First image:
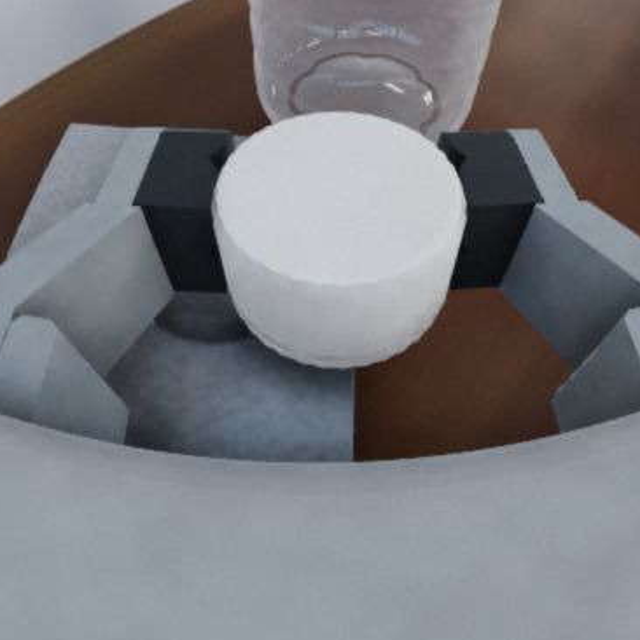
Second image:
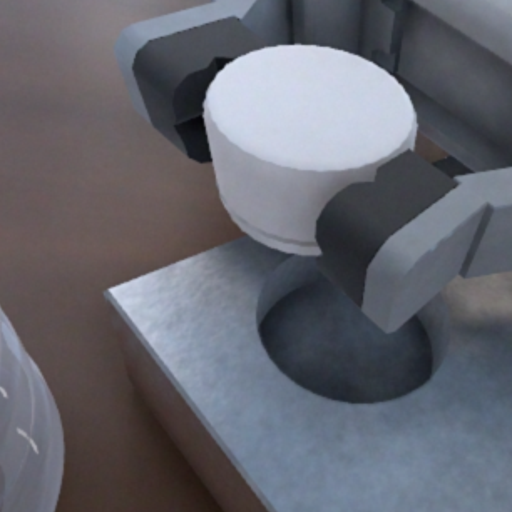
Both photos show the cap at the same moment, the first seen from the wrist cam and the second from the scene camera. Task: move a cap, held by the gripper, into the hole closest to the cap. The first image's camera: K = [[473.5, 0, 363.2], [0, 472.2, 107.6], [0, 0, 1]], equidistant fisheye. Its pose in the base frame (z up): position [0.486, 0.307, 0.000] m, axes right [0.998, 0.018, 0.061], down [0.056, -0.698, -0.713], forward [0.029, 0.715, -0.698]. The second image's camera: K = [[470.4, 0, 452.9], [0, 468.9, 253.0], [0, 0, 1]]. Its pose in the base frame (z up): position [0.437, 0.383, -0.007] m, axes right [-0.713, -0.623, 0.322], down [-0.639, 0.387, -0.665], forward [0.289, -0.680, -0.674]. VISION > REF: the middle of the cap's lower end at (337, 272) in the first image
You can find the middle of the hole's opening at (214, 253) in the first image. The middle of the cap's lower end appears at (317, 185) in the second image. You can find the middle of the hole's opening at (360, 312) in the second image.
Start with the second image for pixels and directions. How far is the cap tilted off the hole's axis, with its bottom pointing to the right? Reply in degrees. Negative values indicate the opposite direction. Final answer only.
+6
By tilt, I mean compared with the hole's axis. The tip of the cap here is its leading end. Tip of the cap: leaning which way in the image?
Right
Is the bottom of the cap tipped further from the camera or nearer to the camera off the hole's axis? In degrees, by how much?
further, 8 degrees
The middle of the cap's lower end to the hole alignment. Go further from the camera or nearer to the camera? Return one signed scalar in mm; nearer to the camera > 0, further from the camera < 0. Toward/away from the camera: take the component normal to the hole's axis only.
+19
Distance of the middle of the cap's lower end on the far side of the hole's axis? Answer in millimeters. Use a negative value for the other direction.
+19
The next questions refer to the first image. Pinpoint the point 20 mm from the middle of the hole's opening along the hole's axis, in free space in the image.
(187, 184)
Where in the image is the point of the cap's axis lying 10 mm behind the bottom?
(338, 227)
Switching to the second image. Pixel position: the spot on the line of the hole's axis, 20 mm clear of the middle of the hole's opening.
(387, 230)
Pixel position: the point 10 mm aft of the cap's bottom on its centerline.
(316, 142)
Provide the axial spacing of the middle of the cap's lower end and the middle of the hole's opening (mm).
9 mm
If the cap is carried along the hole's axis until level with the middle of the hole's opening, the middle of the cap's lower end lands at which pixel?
(310, 222)
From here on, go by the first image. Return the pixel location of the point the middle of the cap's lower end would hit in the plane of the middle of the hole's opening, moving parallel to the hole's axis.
(337, 296)
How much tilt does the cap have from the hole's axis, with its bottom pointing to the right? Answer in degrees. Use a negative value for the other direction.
-2
